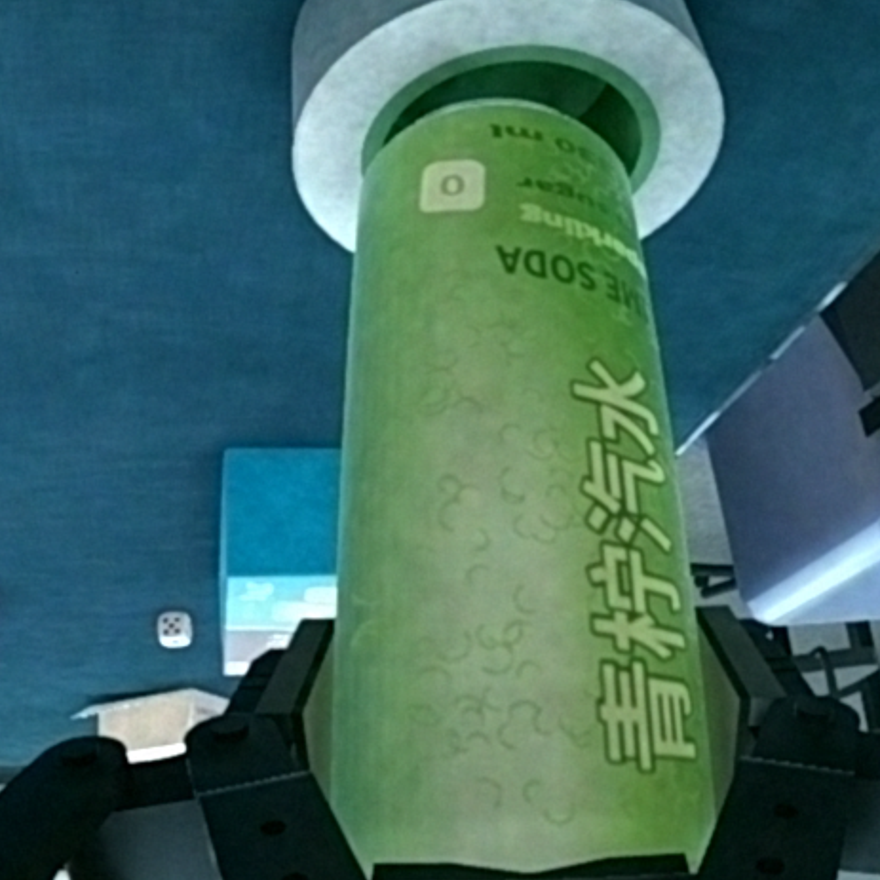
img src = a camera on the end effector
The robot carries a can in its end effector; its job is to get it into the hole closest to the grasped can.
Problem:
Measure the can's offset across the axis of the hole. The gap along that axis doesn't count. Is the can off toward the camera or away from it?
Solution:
toward

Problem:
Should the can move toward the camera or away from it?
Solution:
away

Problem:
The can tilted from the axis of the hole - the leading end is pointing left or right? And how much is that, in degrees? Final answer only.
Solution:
5° right

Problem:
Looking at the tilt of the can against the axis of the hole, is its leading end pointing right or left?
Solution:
Right

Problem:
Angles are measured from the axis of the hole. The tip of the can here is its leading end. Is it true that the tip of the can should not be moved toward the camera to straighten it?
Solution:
No
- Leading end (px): [493, 186]
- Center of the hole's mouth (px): [512, 158]
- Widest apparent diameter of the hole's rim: 264 px
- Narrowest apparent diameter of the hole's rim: 175 px
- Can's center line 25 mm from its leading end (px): [498, 272]
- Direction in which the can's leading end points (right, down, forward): [-0.02, -0.91, 0.41]
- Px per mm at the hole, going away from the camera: 3.0
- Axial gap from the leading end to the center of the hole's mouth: 10.0 mm
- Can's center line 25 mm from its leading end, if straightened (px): [510, 279]
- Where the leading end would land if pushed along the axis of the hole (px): [487, 153]
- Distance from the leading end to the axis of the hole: 5.8 mm
